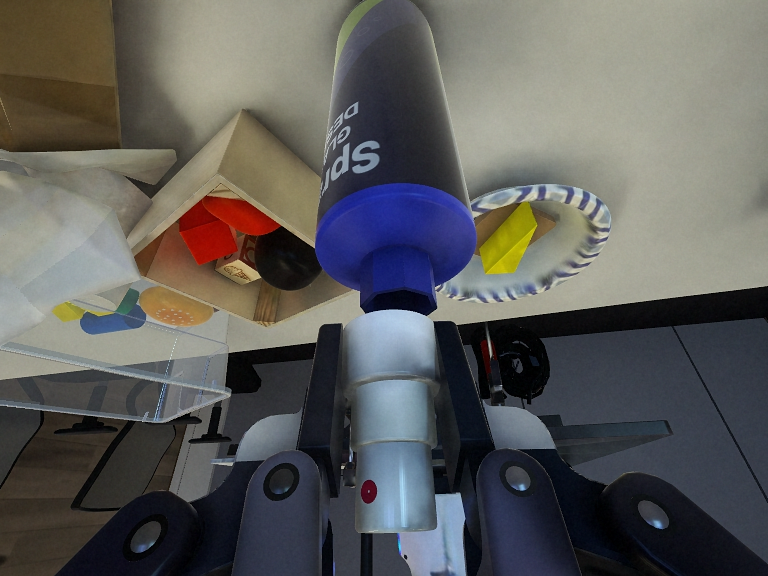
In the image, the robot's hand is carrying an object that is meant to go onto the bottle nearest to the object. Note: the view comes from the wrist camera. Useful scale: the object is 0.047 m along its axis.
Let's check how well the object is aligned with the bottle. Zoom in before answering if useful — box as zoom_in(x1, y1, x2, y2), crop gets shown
zoom_in(250, 216, 610, 576)
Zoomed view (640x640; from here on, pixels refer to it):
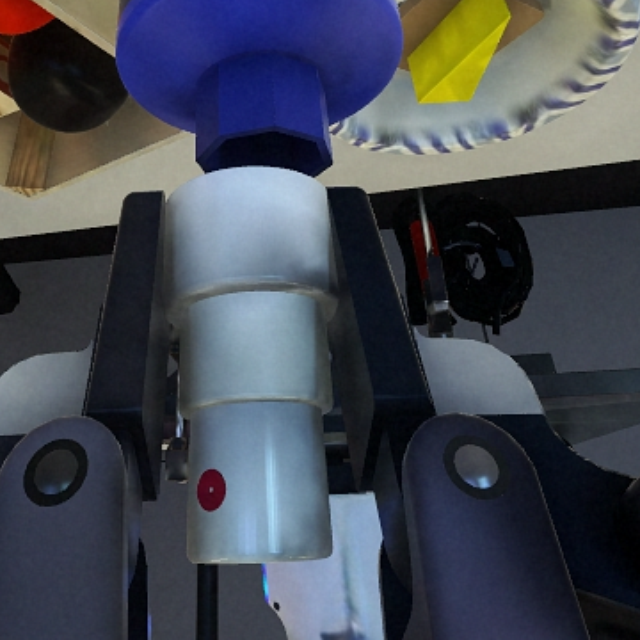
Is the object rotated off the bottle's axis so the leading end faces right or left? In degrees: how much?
1 deg left
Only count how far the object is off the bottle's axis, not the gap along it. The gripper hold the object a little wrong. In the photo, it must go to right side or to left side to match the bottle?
Right side
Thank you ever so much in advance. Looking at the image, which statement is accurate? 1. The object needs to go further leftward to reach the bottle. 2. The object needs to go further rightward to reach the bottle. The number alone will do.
2
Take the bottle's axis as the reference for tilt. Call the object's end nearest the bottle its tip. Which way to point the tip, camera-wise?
Toward the camera.
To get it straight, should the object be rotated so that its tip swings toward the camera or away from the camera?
Toward the camera
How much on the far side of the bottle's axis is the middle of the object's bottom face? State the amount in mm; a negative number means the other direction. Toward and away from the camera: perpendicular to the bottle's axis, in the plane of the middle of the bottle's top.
6.0
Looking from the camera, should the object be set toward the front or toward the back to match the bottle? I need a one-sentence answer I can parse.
It should be set toward the front.
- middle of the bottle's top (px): (265, 163)
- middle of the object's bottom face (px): (248, 207)
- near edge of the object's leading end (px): (245, 164)
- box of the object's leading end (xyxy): [164, 164, 331, 241]
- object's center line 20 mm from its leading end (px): (254, 330)
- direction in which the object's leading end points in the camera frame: [-0.03, -0.82, 0.57]
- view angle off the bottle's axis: 61 deg
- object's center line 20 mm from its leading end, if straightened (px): (252, 331)
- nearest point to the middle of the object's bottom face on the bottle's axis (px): (267, 190)
